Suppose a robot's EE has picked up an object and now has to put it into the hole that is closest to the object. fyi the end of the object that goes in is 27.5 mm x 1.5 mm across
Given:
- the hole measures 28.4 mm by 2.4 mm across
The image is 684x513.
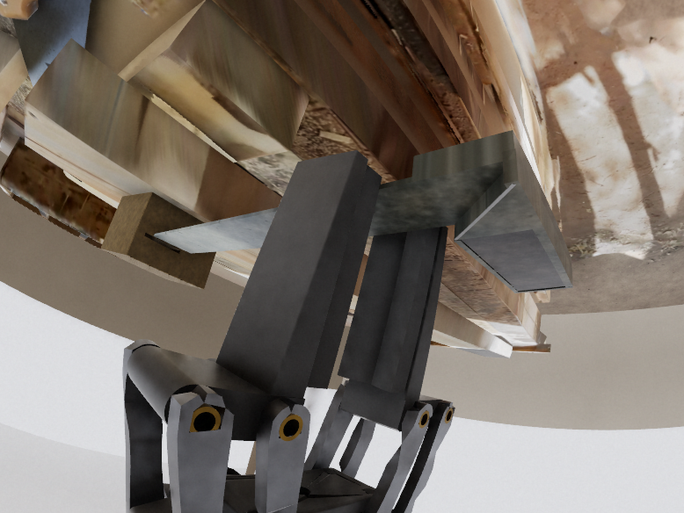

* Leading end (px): (172, 243)
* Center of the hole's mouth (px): (162, 243)
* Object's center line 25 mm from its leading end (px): (189, 241)
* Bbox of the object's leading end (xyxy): [153, 233, 191, 253]
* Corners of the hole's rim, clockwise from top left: (145, 232), (180, 250), (179, 253), (144, 235)
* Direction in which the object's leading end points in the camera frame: [-0.75, 0.20, 0.64]
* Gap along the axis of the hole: 11 mm
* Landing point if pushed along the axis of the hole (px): (165, 243)
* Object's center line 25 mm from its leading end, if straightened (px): (193, 246)
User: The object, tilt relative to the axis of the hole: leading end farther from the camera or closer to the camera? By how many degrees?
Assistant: 6° farther
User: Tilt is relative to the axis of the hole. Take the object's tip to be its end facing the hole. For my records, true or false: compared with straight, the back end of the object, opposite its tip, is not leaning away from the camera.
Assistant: True
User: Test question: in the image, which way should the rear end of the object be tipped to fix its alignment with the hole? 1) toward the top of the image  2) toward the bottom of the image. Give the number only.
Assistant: 2
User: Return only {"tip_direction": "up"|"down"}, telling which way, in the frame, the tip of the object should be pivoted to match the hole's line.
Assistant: {"tip_direction": "up"}
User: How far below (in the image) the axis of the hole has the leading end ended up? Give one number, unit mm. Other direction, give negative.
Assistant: 0
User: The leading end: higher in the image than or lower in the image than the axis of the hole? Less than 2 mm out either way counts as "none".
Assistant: none
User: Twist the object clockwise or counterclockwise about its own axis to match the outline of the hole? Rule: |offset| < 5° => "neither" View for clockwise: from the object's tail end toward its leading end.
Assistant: neither
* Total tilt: 8°
